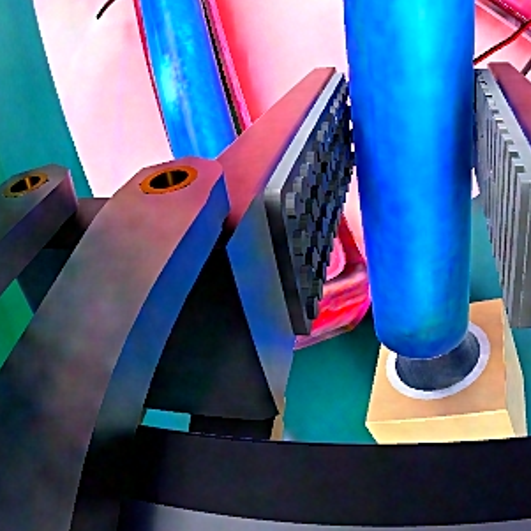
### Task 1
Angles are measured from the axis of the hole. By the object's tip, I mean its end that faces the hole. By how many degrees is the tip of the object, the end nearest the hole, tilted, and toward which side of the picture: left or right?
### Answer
13.5° to the left

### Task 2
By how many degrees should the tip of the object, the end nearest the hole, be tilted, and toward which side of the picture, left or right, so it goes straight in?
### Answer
13.5° to the right

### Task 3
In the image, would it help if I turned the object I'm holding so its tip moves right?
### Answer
Yes

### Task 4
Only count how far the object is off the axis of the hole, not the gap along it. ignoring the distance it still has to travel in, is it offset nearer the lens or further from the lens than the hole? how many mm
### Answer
nearer the lens, 4 mm

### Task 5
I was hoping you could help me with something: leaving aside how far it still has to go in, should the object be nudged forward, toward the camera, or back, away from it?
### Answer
back

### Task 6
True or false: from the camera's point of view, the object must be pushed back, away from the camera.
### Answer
True
